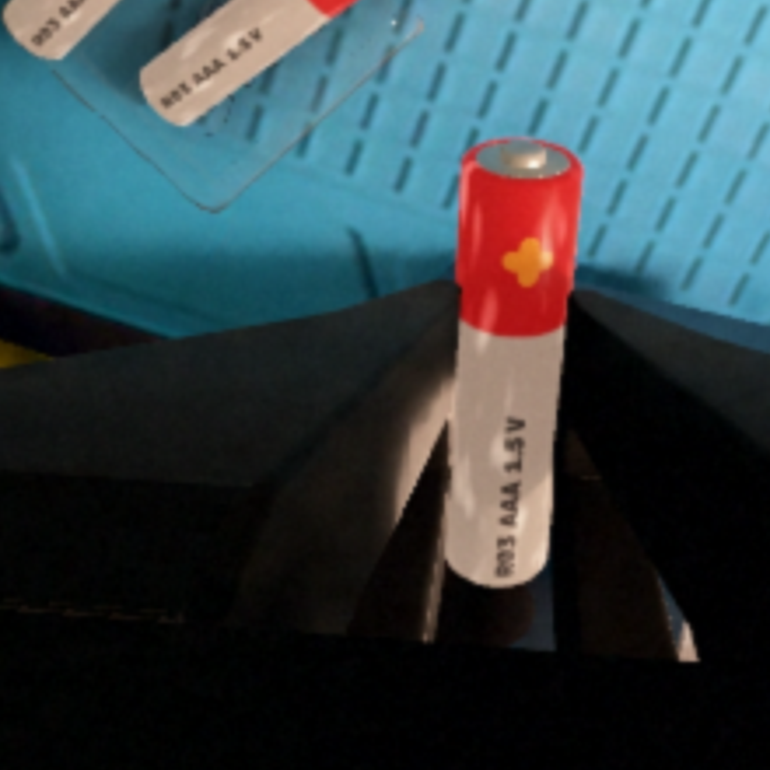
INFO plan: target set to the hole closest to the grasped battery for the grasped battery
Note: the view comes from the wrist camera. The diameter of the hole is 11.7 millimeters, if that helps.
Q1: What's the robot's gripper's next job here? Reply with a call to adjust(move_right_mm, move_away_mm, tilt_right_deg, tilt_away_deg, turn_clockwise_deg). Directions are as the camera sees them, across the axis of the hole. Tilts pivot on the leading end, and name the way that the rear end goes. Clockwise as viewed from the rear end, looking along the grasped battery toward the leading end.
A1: adjust(-1.7, -4.6, 0, 0, 0)
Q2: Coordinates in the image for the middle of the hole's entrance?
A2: [474, 606]
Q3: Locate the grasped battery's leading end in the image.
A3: [494, 553]
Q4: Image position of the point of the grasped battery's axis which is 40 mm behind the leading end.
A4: [520, 190]
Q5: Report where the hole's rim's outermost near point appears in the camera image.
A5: [471, 652]
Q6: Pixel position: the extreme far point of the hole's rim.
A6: [477, 563]
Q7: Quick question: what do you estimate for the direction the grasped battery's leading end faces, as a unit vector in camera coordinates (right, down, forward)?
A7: [-0.04, 0.91, 0.41]
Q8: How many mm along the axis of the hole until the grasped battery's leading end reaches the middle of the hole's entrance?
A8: 2.6 mm
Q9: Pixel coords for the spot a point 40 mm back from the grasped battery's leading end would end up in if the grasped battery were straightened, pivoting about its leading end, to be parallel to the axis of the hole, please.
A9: [519, 190]
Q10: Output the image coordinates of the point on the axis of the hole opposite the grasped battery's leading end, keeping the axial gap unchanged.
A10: [476, 585]
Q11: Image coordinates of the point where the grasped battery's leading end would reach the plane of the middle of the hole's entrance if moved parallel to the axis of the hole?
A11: [493, 573]
